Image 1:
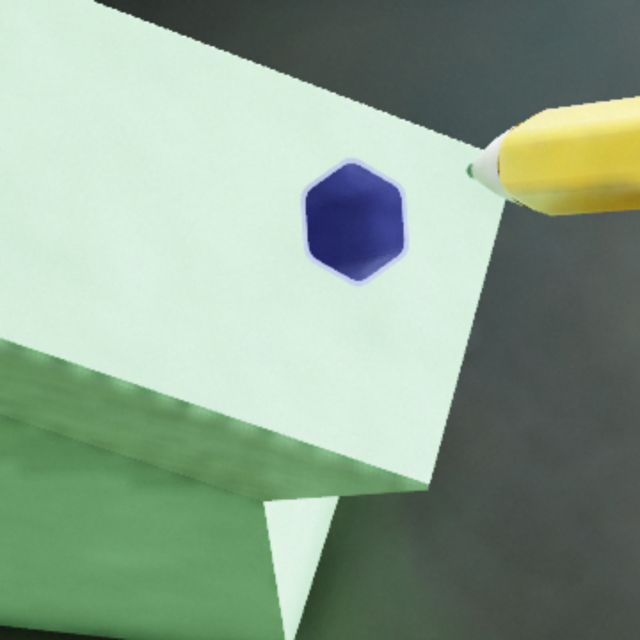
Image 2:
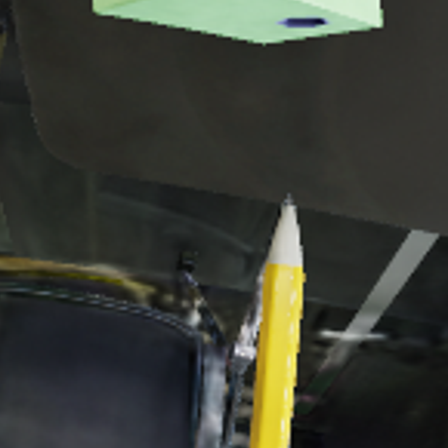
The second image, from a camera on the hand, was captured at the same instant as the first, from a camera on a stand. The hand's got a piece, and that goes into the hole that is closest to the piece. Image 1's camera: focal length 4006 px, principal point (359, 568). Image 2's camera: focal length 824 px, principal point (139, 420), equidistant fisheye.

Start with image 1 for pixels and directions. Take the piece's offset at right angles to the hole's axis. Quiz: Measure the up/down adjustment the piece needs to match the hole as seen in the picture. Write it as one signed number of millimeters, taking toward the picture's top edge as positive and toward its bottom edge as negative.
-1.9 mm
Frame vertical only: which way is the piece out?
Toward the top
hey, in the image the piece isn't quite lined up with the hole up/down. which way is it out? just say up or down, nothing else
up
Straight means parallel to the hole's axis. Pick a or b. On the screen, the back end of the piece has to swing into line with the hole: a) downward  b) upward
b
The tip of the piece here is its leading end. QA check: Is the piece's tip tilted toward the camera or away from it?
The tip is tilted 5° away from the camera.
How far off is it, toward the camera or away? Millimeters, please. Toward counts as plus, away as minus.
+5.4 mm
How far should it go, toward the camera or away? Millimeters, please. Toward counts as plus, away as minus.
-5.4 mm
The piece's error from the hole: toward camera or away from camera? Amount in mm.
Toward camera, 5.4 mm.
